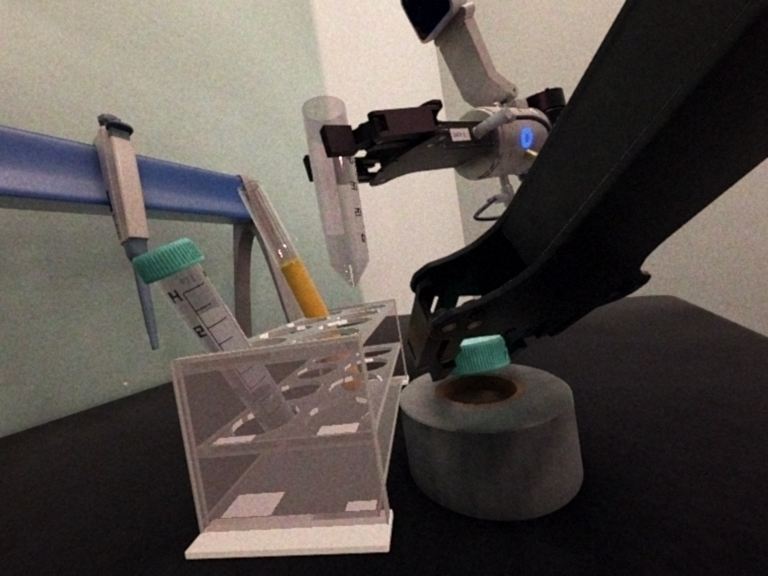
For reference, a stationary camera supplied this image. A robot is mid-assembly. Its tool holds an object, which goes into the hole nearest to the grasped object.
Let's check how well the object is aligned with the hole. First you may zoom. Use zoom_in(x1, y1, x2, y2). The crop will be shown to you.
zoom_in(410, 300, 540, 430)
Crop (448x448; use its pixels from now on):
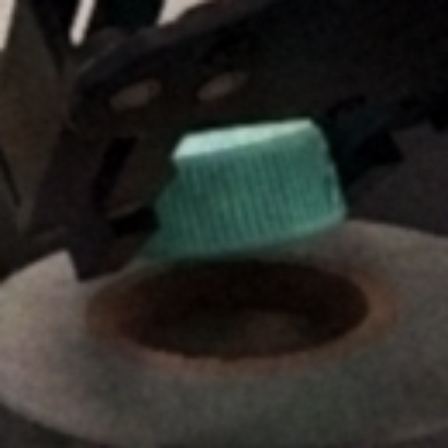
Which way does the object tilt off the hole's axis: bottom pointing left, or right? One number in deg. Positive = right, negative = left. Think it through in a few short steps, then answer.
Bottom at (229, 231)
10 mm back along its center line: (213, 166)
If it were straight, that would be at (219, 167)
The difference has a component of 6.3 px left
At about 6.74 px/mm, that's 6.3 / 6.74 = 0.9 mm
Its upper end leans asin(0.9 / 10) = 5° that way, so its bottom points right
Answer: 5
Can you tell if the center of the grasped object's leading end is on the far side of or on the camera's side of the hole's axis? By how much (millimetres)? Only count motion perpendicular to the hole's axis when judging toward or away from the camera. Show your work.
Bottom at (229, 231), hole at (234, 304)
Gap along the axis ≈ 5.9 mm
Pushed straight in, it lands at (234, 268)
Its miss has a component of 35.6 px away from the camera
Scale that way ≈ 2.61 px/mm
Offset = 35.6 / 2.61 = 13.6 mm
Answer: Far side, 13.6 mm
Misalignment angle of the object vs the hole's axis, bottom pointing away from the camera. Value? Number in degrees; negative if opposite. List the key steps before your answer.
Bottom at (229, 231)
10 mm back along its center line: (213, 166)
If it were straight, that would be at (219, 167)
The difference has a component of 2.7 px away from the camera
At about 1.76 px/mm, that's 2.7 / 1.76 = 1.5 mm
Its upper end leans asin(1.5 / 10) = 9° that way, so its bottom points towards the camera
Answer: -9
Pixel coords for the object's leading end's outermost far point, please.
(227, 213)
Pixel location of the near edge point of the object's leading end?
(230, 253)
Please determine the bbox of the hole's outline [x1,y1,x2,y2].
[110, 259, 369, 360]
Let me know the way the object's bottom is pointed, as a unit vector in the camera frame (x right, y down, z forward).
[0.20, 0.97, -0.14]
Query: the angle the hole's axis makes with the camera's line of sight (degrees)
68 degrees
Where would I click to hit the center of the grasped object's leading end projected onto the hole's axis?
(228, 263)
